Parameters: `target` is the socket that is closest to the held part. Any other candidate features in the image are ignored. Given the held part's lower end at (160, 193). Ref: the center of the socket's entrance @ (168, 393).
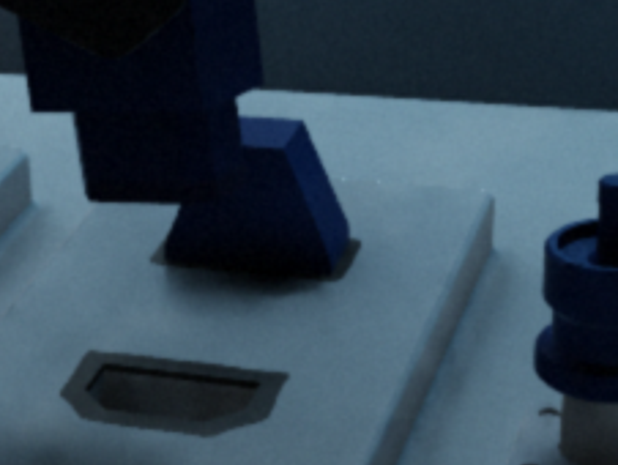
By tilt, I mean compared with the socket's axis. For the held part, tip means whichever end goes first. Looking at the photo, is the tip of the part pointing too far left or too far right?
It's pointing too far right.

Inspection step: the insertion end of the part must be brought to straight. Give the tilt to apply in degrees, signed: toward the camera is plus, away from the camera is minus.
-10°

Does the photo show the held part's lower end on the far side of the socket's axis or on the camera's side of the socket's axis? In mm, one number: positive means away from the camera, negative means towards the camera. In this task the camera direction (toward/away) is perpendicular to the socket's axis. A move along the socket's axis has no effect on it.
+0.1

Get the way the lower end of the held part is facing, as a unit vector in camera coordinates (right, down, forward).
[0.16, 0.94, 0.30]

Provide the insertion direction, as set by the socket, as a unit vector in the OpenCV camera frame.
[0.10, 0.88, 0.47]

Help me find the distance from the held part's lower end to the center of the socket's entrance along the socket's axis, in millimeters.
24.1

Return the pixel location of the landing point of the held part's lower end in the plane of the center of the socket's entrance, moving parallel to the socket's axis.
(168, 392)

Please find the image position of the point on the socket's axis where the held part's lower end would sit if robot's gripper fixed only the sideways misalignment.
(159, 193)
